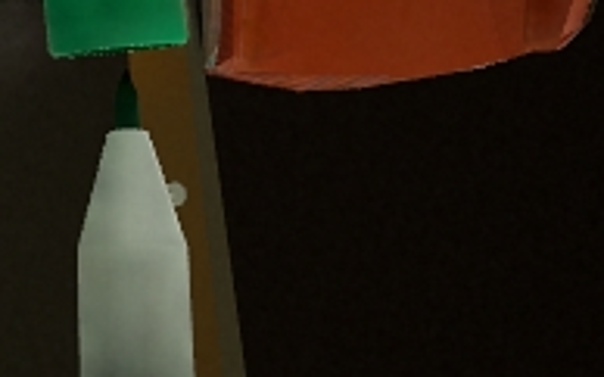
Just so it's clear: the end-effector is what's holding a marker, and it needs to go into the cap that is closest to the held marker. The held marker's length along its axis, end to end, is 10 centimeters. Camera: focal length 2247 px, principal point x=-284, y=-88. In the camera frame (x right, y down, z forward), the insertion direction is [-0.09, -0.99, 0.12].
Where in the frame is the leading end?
x=125, y=68
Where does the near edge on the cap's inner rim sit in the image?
x=118, y=47
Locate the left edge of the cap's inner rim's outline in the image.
x=58, y=56
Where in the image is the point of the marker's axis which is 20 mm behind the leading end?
x=135, y=328
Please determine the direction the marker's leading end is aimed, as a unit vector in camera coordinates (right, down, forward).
[0.01, -0.97, 0.24]
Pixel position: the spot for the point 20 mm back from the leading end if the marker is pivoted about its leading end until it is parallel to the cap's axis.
x=154, y=327
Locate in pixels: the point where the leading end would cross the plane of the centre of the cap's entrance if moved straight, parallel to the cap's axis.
x=123, y=49
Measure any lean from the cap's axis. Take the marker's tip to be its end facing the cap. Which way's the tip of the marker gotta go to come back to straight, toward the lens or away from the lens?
Toward
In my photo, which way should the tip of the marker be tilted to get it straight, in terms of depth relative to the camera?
Toward the camera
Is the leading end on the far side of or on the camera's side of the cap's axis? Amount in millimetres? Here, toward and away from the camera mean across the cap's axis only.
Can't tell exactly from this view: probably between 19.0 mm to the camera's side and 5.0 mm to the far side. I'd look again from closer, or from another side.
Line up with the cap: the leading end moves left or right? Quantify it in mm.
left, 0.3 mm
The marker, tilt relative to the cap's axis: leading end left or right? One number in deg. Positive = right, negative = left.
4
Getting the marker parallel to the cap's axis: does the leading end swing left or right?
left
